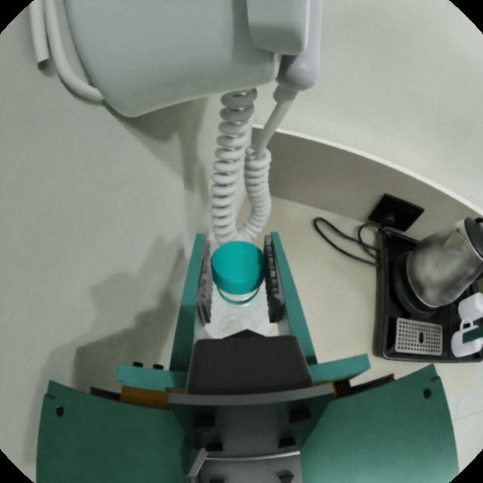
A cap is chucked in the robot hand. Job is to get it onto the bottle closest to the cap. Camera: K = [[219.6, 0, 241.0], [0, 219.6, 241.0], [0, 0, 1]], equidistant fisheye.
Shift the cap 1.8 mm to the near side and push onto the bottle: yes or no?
No. That move goes the wrong way. Tilt the cap's upper end 14 deg to the near side, pivoting on its bottom. Shift the cap 1.8 mm to the far side. Then slide it straight on.

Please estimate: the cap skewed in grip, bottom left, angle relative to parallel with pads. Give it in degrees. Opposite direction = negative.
0

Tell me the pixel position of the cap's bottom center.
[238, 272]

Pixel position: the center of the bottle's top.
[238, 276]

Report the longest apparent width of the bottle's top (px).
44

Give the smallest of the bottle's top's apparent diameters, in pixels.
39

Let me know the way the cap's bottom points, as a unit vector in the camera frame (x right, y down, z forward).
[-0.01, 0.72, 0.70]

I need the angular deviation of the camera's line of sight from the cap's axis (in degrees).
38

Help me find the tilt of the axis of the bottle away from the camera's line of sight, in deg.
23

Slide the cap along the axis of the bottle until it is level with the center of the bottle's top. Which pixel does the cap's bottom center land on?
[238, 278]
